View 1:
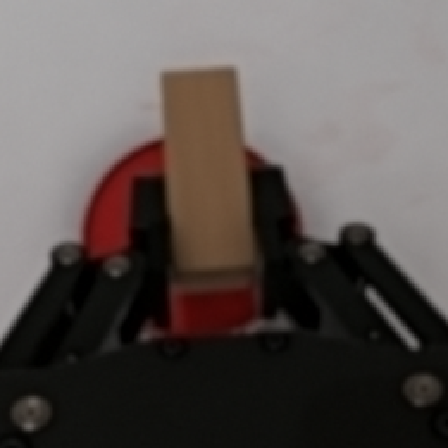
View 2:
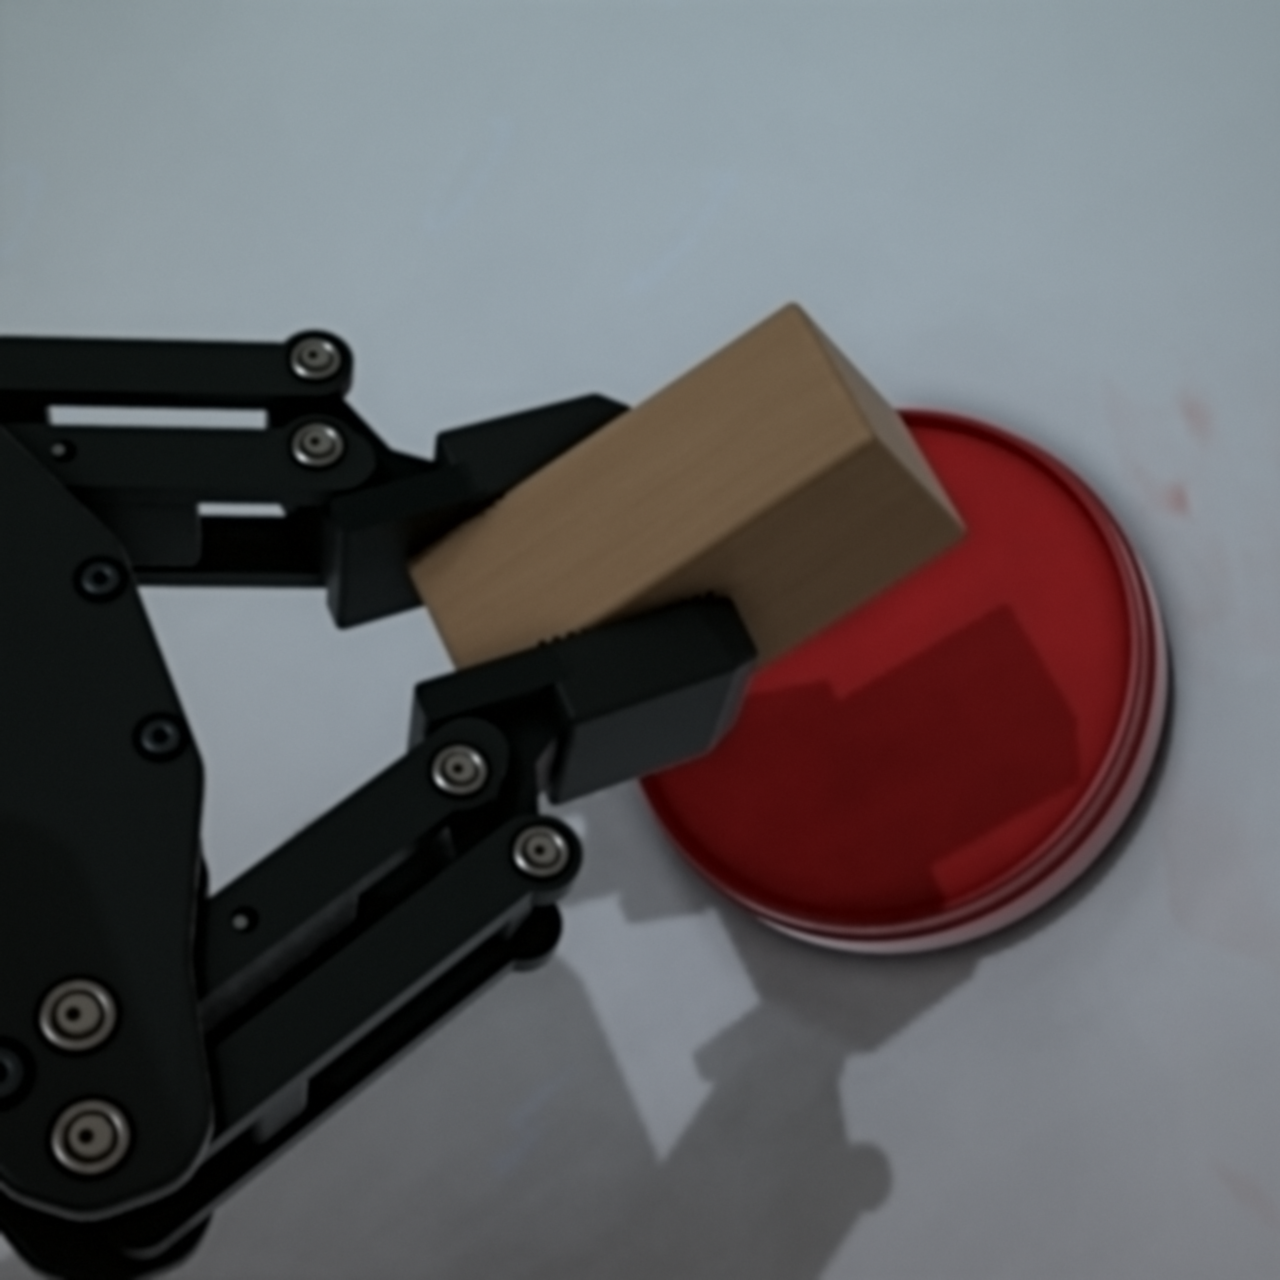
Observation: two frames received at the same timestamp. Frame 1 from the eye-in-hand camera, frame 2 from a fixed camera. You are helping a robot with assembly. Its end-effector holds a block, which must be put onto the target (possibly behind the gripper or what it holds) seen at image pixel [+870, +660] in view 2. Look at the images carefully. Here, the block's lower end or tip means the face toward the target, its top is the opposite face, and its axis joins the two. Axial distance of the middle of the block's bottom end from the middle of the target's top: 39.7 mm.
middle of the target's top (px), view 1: [192, 232]
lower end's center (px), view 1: [204, 200]
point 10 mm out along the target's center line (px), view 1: [192, 223]
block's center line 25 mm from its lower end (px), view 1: [206, 170]
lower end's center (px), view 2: [748, 591]
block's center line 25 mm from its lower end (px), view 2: [649, 516]
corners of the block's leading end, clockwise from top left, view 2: [538, 642], [895, 407], [973, 538], [603, 774]
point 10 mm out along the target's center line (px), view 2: [845, 635]
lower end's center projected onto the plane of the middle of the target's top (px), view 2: [859, 695]
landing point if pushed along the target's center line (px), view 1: [203, 242]
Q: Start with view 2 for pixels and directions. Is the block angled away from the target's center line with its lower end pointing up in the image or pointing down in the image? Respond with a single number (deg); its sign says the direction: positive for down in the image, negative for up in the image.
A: -1
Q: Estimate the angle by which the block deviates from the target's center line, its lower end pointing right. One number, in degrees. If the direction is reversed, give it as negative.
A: 3
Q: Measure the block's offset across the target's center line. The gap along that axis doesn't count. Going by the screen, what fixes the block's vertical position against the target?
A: Bring it higher
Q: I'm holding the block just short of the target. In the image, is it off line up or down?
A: down
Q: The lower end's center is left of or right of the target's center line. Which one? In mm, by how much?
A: left, 1.5 mm
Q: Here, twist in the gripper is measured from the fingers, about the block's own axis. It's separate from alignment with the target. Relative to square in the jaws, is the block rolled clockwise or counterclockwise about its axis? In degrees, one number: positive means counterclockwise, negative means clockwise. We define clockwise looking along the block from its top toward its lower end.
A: 1
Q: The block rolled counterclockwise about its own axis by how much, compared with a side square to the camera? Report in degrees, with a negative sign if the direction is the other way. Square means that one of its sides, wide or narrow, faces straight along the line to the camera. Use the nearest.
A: -22
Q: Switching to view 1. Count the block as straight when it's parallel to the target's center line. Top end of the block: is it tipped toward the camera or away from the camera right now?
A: toward
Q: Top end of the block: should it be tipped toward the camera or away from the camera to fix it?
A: away
